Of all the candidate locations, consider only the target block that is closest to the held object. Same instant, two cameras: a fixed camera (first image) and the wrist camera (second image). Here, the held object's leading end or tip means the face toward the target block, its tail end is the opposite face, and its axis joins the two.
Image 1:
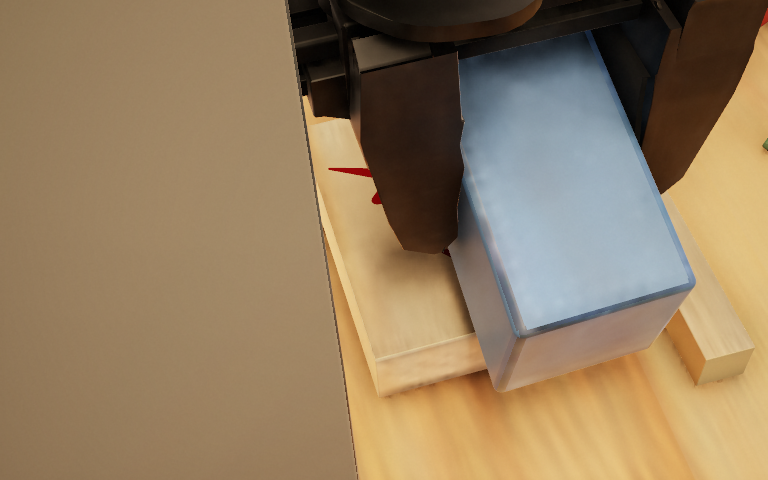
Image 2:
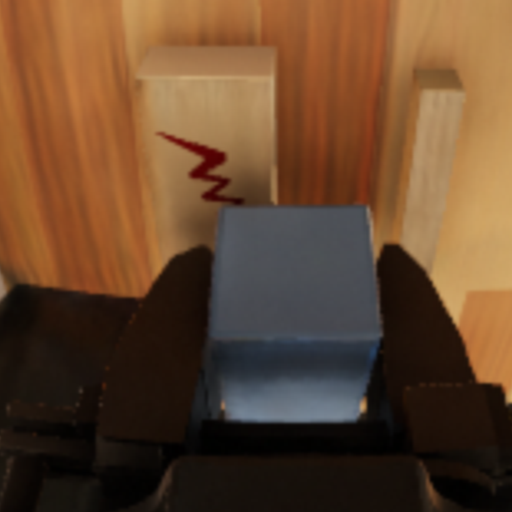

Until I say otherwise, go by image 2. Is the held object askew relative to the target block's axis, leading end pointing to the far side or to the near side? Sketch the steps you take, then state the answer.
Leading end at (291, 279)
20 mm back along its center line: (291, 360)
If it were straight, that would be at (291, 348)
The difference has a component of 14.3 px to the far side
At about 2.9 px/mm, that's 14.3 / 2.9 = 4.9 mm
Its tail end leans asin(4.9 / 20) = 14° that way, so its leading end points to the near side
Answer: Near side

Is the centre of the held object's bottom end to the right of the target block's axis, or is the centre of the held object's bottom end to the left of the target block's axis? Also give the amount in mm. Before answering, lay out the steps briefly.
Leading end at (291, 279), target block at (211, 194)
Gap along the axis ≈ 10.9 mm
Pushed straight on, it lands at (291, 246)
Its miss has a component of 84.1 px right
Scale that way ≈ 4.33 px/mm
Offset = 84.1 / 4.33 = 19.4 mm
Answer: Right, 19.4 mm

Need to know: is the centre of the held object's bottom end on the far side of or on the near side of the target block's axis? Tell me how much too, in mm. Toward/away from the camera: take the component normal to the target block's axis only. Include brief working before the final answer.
Image 2: leading end at (291, 279), target block at (211, 194)
Image 1: leading end at (519, 221), target block at (402, 216)
Let g be the gap along the axis, d the offset away from image 2's camera, and s the offset to the right in image 2
s ≈ 19.4 mm
In image 2 it looks 16.1 mm out along the axis: 0.63 g + 0.77 d - 0.08 s = 16.1
In image 1 it looks -1.8 mm out along the axis: 0.6 g - 0.79 d + 0.14 s = -1.8
Solving: g = 10.9 mm, d = 14.0 mm
Answer: Far side, 14.0 mm

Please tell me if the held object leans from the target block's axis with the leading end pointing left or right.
Left

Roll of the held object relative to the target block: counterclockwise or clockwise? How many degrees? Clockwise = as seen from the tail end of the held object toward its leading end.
0°
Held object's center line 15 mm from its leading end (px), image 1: (533, 186)
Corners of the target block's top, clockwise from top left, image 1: (296, 125), (425, 94), (524, 321), (374, 362)
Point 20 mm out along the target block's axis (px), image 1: (399, 150)
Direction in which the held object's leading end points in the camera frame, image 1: [-0.04, 0.37, 0.93]
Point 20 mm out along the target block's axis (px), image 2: (201, 256)
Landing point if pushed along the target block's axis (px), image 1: (515, 254)
